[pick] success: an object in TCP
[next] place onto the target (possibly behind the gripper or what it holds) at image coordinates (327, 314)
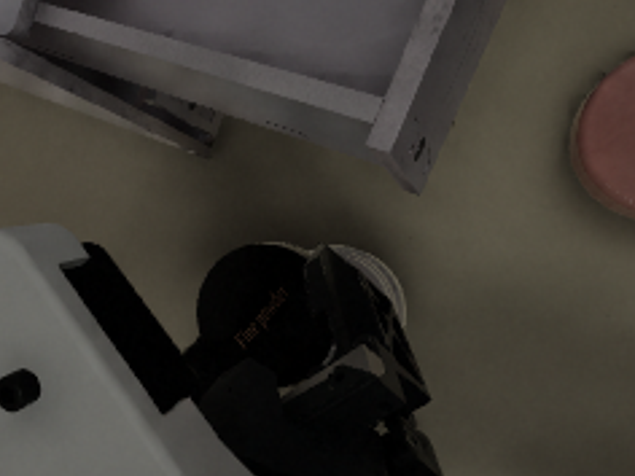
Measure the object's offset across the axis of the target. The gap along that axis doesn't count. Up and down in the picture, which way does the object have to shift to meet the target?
Down
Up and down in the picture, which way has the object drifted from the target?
Up
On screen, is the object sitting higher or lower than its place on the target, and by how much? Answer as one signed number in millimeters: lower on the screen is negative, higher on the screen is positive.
+5.0 mm
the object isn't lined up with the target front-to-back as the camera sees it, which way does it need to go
forward, toward the camera
